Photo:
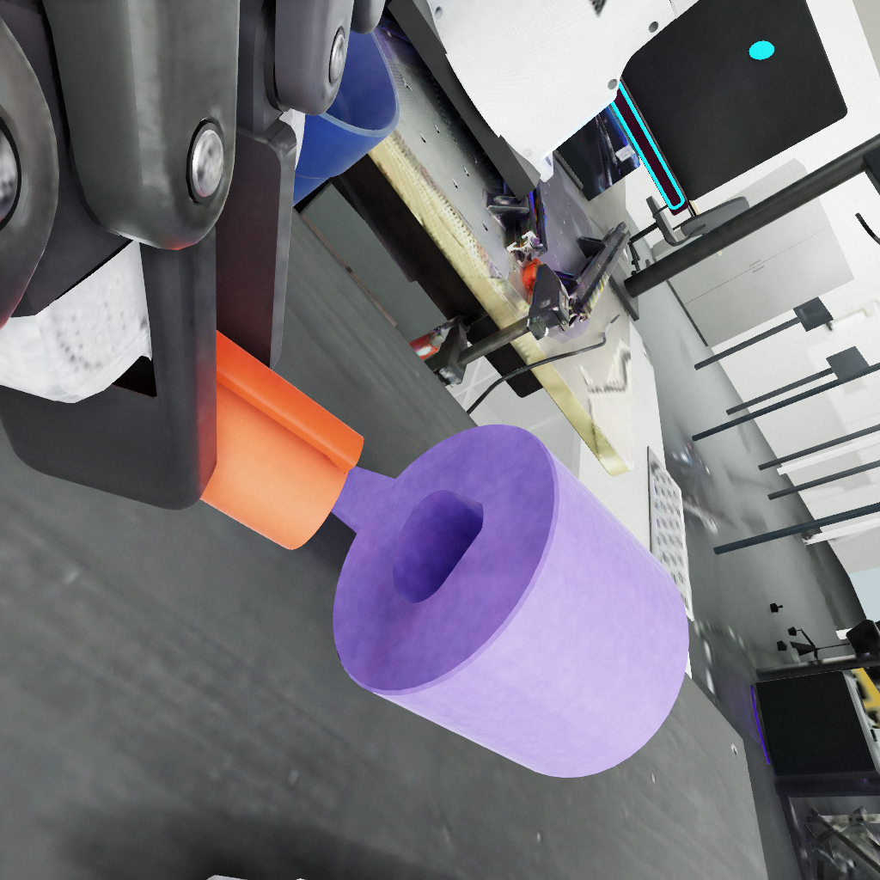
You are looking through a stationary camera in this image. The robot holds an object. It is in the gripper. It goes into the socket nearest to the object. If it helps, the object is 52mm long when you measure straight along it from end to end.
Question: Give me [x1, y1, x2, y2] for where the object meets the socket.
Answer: [190, 350, 580, 740]
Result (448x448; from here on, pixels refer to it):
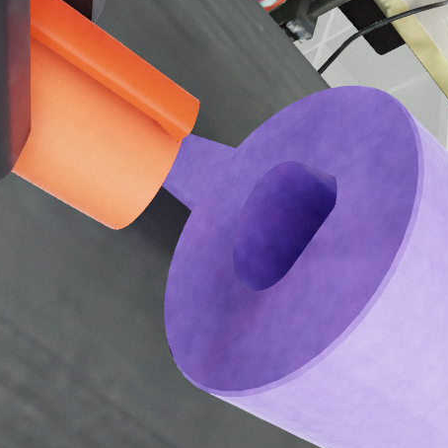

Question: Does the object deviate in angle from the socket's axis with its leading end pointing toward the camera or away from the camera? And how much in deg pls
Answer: Toward, 3°

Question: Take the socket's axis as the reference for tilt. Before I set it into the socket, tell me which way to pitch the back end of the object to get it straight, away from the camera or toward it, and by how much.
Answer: Toward the camera by 3°
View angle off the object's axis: 71°
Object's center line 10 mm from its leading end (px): [91, 117]
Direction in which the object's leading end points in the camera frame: [0.70, 0.56, 0.45]
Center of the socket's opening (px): [277, 218]

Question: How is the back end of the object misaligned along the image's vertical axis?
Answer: Tilted down

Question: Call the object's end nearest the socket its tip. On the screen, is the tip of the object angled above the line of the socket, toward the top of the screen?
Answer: Yes
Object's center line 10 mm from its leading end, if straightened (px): [93, 116]
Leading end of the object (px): [152, 157]

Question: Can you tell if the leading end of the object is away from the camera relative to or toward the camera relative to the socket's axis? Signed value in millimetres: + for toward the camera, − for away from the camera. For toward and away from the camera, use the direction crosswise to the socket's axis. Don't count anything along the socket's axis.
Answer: 5

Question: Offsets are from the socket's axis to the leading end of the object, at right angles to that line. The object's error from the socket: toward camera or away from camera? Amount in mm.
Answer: Toward camera, 5 mm.
